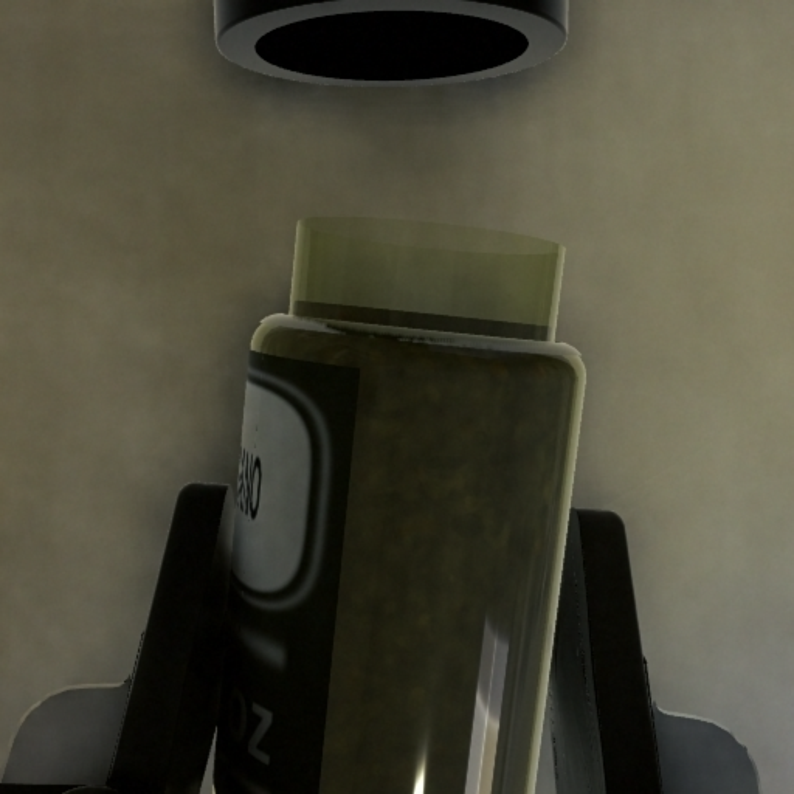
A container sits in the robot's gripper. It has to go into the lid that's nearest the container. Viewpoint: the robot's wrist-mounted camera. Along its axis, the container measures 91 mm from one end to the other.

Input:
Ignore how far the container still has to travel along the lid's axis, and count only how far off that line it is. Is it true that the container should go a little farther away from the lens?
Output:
Yes
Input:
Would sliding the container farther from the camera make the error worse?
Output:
No
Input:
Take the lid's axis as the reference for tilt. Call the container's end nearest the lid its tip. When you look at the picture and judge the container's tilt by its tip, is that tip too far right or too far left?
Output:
The tip is too far right.
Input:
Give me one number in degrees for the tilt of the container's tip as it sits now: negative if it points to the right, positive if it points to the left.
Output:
-7°
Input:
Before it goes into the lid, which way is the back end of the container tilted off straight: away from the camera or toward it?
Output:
The back end is tilted 3° toward the camera.
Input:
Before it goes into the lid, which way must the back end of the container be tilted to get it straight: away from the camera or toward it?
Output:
The back end must be tilted 3° away from the camera.
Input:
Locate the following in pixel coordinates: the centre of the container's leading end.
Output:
(430, 237)
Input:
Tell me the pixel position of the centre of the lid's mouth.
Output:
(391, 51)
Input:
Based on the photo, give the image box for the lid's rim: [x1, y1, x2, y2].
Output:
[256, 10, 529, 80]
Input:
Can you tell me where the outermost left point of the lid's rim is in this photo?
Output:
(255, 54)
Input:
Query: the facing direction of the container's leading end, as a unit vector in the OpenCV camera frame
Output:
[0.10, -0.99, -0.10]
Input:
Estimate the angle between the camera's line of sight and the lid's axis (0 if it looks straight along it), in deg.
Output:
76
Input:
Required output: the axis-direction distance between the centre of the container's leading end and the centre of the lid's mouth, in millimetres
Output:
24
